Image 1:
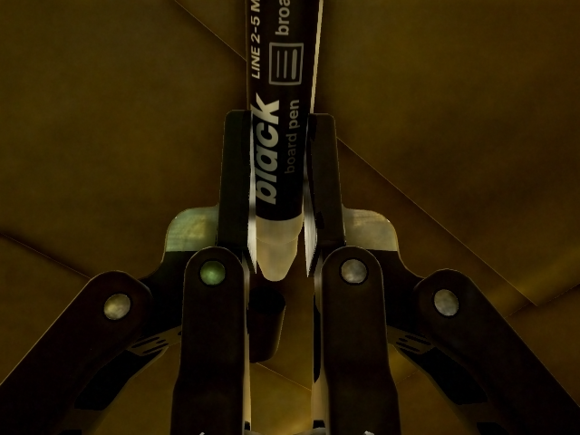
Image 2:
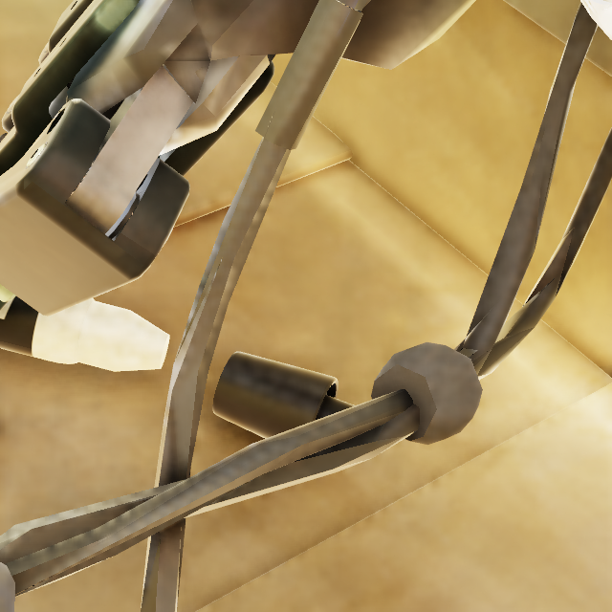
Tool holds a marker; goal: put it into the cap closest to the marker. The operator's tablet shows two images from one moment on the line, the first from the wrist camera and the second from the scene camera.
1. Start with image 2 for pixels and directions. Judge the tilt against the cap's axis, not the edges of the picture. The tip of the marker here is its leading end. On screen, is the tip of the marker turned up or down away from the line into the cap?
up

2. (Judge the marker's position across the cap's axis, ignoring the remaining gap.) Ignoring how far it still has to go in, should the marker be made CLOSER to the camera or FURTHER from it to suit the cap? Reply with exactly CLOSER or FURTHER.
FURTHER

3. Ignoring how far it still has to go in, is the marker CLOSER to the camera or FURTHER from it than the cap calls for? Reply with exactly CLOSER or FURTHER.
CLOSER

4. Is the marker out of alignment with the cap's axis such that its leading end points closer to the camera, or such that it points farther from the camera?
Farther

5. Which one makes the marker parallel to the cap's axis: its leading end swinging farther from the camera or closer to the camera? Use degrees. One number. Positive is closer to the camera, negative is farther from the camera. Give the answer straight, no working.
9
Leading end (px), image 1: [274, 273]
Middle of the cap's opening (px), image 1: [265, 300]
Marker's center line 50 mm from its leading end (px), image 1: [279, 141]
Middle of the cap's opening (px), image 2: [227, 382]
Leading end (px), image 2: [164, 351]
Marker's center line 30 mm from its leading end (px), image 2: [37, 318]
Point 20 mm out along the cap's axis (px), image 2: [146, 353]
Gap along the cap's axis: 15.8 mm
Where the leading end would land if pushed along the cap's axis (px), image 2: [228, 375]
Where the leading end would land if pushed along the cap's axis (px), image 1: [265, 305]

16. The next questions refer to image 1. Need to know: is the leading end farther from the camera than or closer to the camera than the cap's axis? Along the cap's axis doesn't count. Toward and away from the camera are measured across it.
Closer

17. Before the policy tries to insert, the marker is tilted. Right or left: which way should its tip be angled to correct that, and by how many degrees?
Left, 10 degrees
